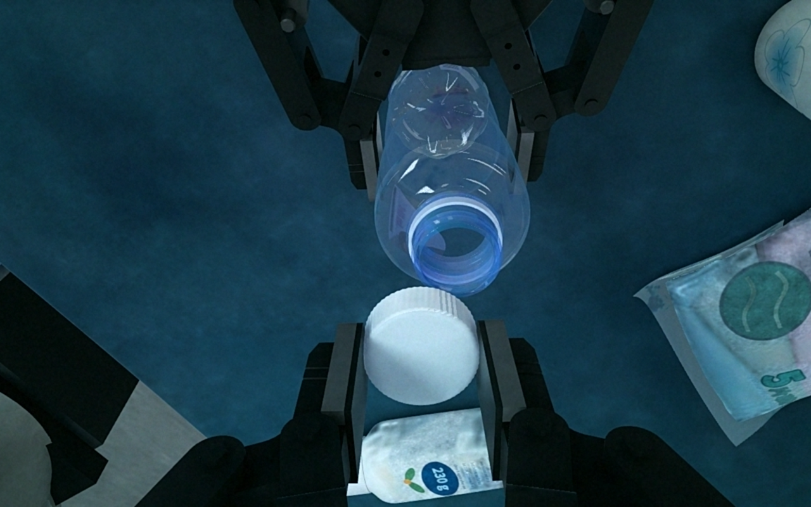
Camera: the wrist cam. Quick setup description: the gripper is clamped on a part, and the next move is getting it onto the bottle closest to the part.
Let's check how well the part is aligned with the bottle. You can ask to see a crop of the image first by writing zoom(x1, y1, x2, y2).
zoom(280, 210, 540, 470)
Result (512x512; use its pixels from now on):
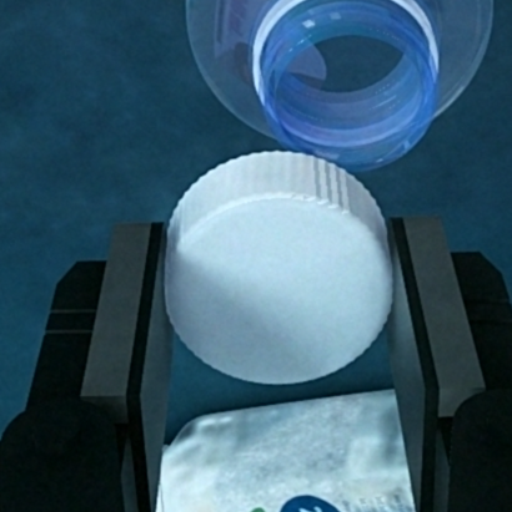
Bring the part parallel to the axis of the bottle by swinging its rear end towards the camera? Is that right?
no
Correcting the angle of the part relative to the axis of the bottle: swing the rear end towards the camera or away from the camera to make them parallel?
away
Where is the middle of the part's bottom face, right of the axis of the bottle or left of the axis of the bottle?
left
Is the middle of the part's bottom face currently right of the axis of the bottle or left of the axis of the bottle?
left
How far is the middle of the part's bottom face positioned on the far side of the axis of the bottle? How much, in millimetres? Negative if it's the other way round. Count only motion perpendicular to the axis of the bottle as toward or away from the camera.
+6
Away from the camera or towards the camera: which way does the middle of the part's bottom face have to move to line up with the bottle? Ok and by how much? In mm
6 mm towards
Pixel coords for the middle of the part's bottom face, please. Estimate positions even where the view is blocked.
(276, 247)
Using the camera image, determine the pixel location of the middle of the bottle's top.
(349, 102)
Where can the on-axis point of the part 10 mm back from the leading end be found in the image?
(278, 288)
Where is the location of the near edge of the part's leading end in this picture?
(268, 150)
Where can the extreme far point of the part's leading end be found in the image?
(284, 337)
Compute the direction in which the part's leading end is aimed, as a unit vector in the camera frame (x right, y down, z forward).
[0.00, -0.43, 0.90]
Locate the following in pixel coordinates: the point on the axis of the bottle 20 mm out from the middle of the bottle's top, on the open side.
(358, 170)
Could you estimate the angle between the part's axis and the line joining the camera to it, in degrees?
33
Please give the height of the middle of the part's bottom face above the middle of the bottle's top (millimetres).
30
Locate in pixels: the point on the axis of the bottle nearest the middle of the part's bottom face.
(363, 209)
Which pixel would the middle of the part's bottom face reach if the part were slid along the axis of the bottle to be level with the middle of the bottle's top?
(274, 137)
